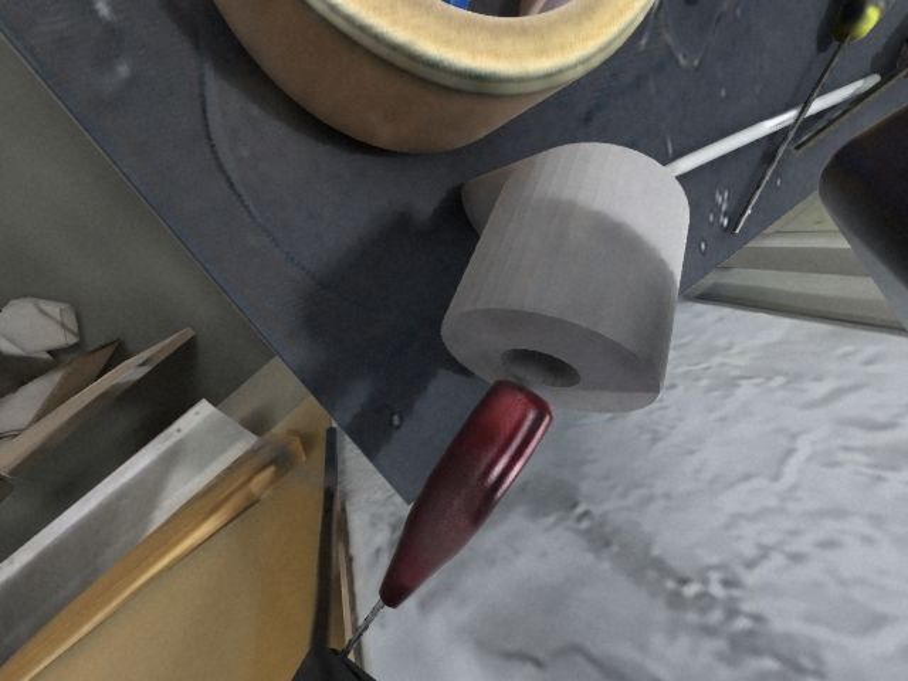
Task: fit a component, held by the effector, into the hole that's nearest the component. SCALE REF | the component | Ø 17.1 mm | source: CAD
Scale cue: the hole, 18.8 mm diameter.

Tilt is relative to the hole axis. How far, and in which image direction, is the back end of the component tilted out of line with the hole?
17° to the left
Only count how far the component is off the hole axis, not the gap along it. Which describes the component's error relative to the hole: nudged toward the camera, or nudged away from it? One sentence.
It's nudged away from the camera.
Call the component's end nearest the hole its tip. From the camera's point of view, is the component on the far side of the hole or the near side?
The far side
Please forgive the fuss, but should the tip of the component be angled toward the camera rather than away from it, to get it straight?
No
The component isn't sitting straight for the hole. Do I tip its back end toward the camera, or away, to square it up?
Toward
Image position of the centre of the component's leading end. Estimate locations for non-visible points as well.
[530, 390]
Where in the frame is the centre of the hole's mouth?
[539, 369]
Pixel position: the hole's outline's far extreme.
[534, 382]
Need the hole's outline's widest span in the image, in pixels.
84
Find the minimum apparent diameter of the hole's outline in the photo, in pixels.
31
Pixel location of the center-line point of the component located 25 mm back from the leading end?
[469, 478]
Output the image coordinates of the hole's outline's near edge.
[544, 352]
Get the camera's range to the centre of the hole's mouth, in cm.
8.4 cm
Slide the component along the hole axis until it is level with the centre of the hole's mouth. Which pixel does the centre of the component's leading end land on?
[536, 373]
